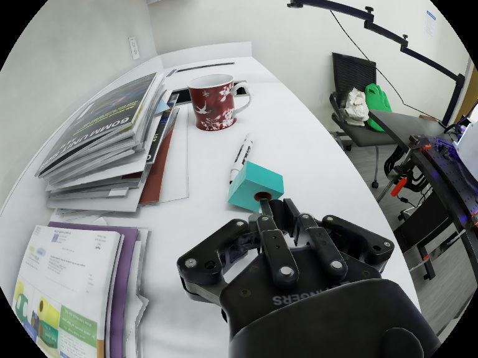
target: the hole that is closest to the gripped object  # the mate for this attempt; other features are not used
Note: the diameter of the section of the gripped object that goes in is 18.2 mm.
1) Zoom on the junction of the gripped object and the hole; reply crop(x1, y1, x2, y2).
crop(210, 160, 310, 260)
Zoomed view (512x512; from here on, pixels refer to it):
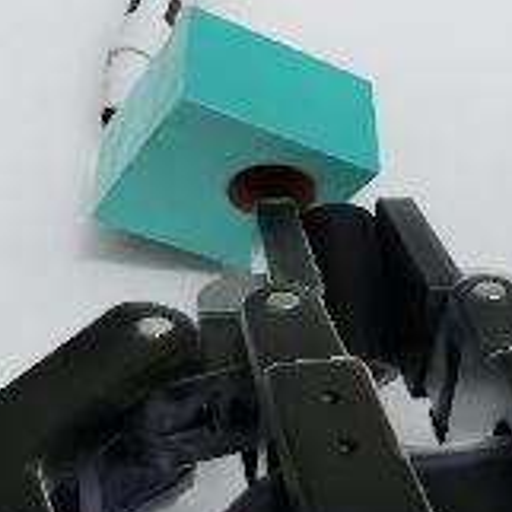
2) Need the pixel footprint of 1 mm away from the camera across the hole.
2.9
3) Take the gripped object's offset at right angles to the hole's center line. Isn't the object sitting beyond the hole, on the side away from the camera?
No
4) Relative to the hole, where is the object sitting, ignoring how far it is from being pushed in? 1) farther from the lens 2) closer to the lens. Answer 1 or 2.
2
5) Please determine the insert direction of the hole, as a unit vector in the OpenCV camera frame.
[0.09, -0.74, 0.67]
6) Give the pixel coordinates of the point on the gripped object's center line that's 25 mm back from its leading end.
(347, 342)
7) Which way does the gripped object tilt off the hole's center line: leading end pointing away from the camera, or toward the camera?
toward
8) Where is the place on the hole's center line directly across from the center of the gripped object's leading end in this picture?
(271, 238)
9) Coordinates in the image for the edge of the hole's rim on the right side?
(317, 191)
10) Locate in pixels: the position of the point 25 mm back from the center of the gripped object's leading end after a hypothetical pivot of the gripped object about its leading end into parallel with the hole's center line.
(336, 338)
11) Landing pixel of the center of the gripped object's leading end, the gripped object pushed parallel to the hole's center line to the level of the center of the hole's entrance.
(330, 176)
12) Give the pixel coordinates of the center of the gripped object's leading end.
(332, 223)
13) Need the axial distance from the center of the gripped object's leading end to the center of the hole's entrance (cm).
1.2 cm
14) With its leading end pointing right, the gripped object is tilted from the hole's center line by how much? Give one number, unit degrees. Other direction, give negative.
-5
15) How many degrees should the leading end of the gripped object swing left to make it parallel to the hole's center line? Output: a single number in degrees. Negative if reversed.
-5
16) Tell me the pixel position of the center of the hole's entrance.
(271, 192)
